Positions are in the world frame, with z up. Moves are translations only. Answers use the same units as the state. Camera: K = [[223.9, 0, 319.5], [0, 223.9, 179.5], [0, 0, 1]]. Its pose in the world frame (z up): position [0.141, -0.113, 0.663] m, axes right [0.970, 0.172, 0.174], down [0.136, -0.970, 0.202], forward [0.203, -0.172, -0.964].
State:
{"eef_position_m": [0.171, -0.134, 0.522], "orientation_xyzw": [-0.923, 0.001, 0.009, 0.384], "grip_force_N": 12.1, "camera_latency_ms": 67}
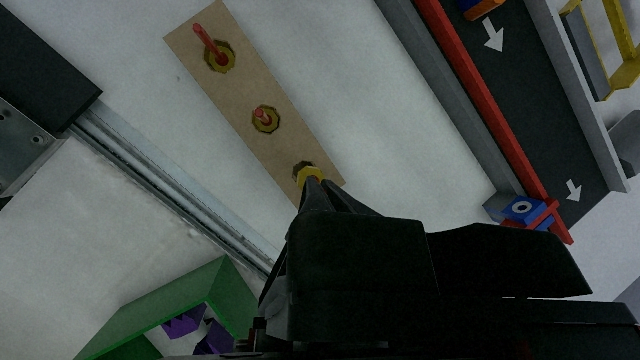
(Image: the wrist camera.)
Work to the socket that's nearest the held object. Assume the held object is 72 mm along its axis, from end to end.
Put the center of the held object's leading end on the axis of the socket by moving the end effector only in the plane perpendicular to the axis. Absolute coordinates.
[0.172, -0.136, 0.522]

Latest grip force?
12.1 N
